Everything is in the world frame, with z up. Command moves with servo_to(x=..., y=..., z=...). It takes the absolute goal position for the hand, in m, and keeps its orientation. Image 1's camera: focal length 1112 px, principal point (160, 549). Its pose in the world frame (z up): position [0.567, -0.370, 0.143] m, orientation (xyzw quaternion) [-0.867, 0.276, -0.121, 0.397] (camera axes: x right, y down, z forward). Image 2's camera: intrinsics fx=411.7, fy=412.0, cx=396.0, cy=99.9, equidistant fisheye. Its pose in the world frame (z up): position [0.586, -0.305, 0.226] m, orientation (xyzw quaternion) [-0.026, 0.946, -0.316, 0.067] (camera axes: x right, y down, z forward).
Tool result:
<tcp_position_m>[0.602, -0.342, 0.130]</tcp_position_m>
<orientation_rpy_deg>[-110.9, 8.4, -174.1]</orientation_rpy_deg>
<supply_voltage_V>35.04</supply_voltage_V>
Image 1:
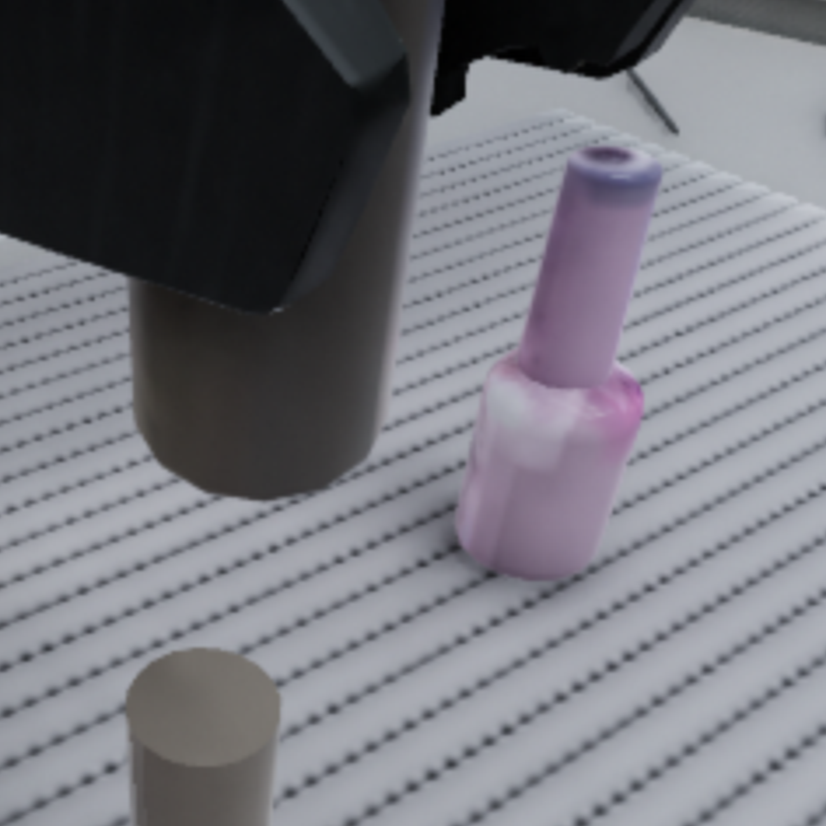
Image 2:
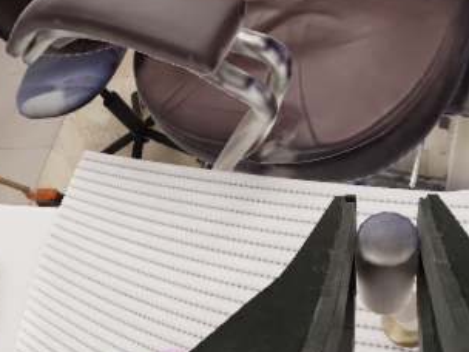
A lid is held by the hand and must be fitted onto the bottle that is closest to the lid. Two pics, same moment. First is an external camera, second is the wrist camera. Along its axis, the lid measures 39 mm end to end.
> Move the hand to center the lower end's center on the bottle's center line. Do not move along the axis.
servo_to(x=0.598, y=-0.342, z=0.130)
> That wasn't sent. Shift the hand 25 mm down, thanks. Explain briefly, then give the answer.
Now at [0.602, -0.342, 0.130]
Move by [0.000, 0.000, -0.025]
x: 0.602 + 0.000 = 0.602
y: -0.342 + 0.000 = -0.342
z: 0.130 - 0.025 = 0.105
Final answer: servo_to(x=0.602, y=-0.342, z=0.105)
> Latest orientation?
[-110.9, 8.4, -174.1]
